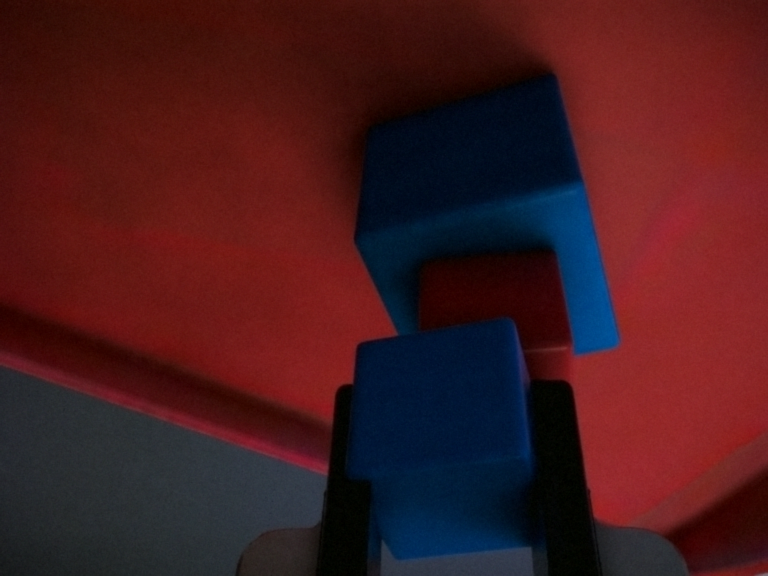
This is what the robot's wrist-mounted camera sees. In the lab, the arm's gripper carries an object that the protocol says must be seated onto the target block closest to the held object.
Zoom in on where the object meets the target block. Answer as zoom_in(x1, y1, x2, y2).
zoom_in(250, 106, 720, 576)
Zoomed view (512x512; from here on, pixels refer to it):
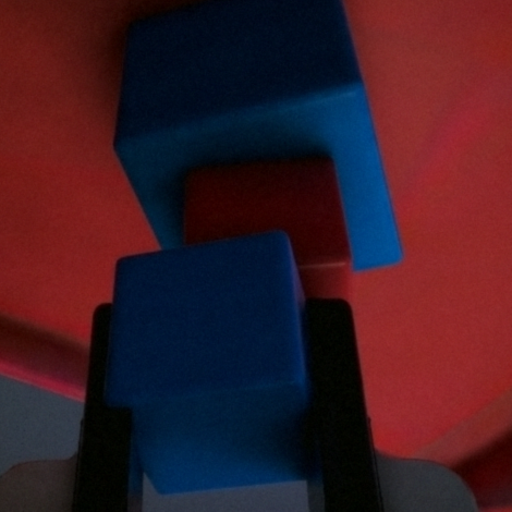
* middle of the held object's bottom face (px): [218, 295]
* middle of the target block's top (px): [271, 320]
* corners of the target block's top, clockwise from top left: [182, 270], [353, 258], [352, 365], [200, 373]
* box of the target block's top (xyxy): [182, 258, 353, 373]
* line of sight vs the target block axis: 49°
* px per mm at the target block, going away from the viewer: 3.6
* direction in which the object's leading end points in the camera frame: [0.04, -0.69, 0.72]
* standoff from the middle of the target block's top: 0.002 m
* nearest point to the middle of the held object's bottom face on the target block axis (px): [272, 327]
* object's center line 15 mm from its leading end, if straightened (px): [220, 364]
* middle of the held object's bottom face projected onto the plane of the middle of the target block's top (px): [218, 288]

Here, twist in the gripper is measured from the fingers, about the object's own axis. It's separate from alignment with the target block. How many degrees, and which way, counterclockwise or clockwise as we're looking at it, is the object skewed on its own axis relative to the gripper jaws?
13 degrees counterclockwise

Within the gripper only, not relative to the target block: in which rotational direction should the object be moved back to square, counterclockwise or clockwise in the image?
Clockwise

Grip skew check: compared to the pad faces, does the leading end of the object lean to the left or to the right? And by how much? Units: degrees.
0°

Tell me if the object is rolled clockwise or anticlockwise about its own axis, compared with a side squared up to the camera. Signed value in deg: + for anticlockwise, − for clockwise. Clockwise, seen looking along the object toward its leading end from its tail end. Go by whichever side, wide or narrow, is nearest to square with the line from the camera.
13

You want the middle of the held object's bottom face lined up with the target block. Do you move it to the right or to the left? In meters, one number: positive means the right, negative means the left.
0.009

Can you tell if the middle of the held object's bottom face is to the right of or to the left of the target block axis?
left

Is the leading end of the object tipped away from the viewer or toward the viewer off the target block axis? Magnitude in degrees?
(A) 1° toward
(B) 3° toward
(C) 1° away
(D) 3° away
B

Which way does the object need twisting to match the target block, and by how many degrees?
Clockwise, 8°

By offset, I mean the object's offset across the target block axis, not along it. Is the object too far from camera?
No
